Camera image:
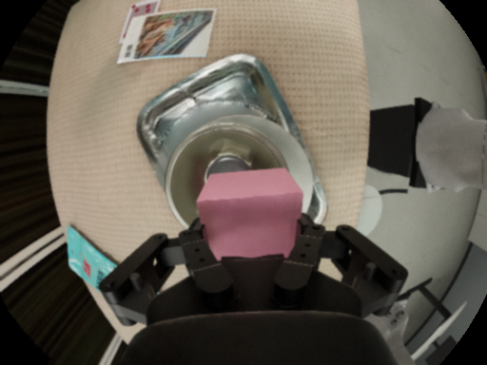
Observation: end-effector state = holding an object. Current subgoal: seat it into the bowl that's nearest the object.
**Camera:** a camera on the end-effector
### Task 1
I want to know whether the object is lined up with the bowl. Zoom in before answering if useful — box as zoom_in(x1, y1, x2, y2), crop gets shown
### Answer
zoom_in(120, 80, 360, 320)
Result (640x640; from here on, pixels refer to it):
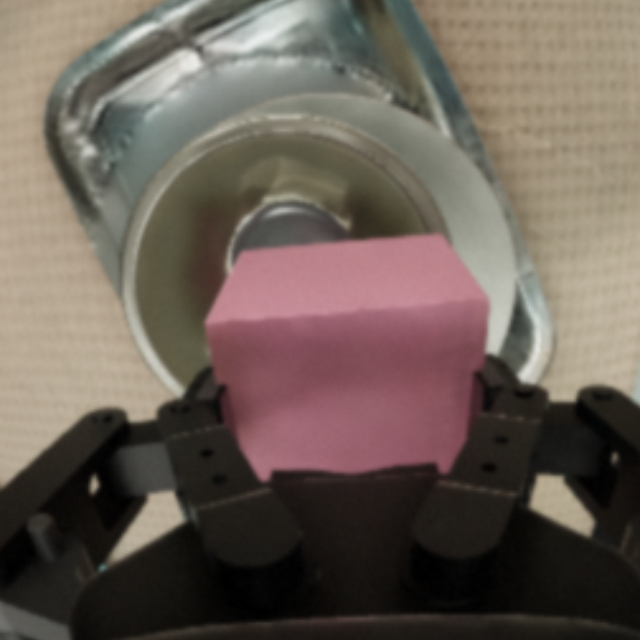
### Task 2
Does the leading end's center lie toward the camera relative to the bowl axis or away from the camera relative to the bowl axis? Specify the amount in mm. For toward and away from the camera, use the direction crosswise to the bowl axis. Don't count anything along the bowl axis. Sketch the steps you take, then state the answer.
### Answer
Leading end at x=346, y=331, bowl at x=282, y=291
Gap along the axis ≈ 11.2 mm
Pushed straight in, it lands at x=345, y=321
Its miss has a component of 24.7 px away from the camera
Scale that way ≈ 2.45 px/mm
Offset = 24.7 / 2.45 = 10.1 mm
=> 10.1 mm away
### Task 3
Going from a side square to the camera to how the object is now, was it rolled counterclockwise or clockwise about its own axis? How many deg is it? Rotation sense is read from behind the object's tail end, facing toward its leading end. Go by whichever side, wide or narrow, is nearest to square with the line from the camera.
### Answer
0 degrees
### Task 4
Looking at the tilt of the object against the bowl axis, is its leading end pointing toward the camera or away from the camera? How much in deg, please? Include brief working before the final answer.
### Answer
If it were straight, the object would be seen about 20° from end-on
It's seen about 28° from end-on
Its tail end leans 28 - 20 = 8° away from the camera, so its leading end points toward the camera
=> 8 degrees toward
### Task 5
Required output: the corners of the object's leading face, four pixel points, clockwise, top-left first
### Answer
x=237, y=245, x=443, y=232, x=438, y=401, x=263, y=411
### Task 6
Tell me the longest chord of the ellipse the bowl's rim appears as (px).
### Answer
310
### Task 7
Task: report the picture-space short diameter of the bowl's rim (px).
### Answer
296
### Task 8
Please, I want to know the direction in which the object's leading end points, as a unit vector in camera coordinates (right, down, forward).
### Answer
[0.00, -0.36, 0.93]
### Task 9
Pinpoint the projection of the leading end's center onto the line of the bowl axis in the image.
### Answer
x=279, y=299
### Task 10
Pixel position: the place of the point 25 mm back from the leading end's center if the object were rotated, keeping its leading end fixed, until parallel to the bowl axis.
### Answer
x=349, y=357
